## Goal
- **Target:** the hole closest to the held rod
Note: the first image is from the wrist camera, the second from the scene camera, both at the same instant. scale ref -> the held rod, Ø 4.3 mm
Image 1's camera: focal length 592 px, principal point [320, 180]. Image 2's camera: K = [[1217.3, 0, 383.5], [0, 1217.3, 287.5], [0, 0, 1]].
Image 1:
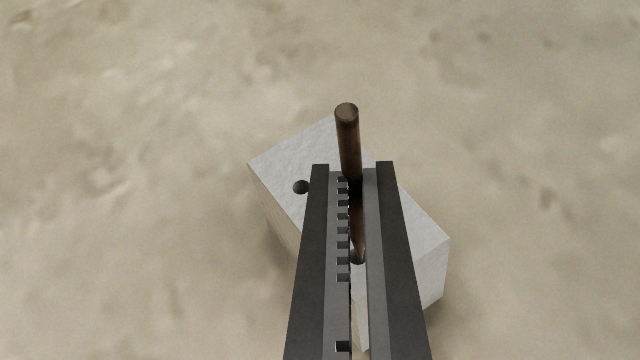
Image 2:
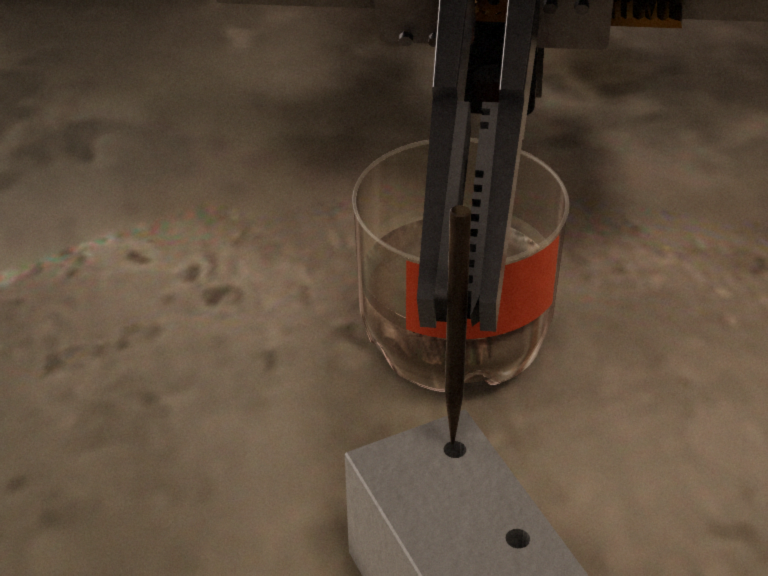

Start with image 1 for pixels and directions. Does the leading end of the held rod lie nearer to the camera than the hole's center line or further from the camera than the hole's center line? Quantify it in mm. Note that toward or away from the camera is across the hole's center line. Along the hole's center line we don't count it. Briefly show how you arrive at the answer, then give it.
Image 1: lower end at [360, 260], hole at [357, 256]
Image 2: lower end at [452, 443], hole at [454, 449]
Let g be the gap along the axis, d the offset away from image 1's camera, and s the offset to the right in image 1
s ≈ 0.6 mm
In image 1 it looks -1.3 mm out along the axis: 0.48 g + 0.88 d = -1.3
In image 2 it looks 1.4 mm out along the axis: 0.67 g - 0.74 d = 1.4
Solving: g = 0.3 mm, d = -1.6 mm
Answer: 1.6 mm nearer
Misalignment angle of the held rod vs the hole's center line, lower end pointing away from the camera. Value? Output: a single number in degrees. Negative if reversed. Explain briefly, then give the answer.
Lower end at [360, 260]
50 mm back along its center line: [350, 158]
If it were straight, that would be at [348, 144]
The difference has a component of 13.8 px nearer to the camera
At about 3.89 px/mm, that's 13.8 / 3.89 = 3.5 mm
Its top leans asin(3.5 / 50) = 4° that way, so its lower end points further from the camera
Answer: 4
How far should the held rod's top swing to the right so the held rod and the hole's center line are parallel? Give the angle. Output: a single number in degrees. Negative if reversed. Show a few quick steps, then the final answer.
Lower end at [360, 260]
50 mm back along its center line: [350, 158]
If it were straight, that would be at [348, 144]
The difference has a component of 1.3 px to the right
At about 4.98 px/mm, that's 1.3 / 4.98 = 0.3 mm
Its top leans asin(0.3 / 50) = 0° that way
Answer: 0
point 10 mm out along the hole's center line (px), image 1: [355, 237]
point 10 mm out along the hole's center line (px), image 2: [456, 419]
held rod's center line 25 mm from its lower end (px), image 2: [455, 361]
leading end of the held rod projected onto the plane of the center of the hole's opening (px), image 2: [452, 444]
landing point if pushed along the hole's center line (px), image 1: [360, 261]
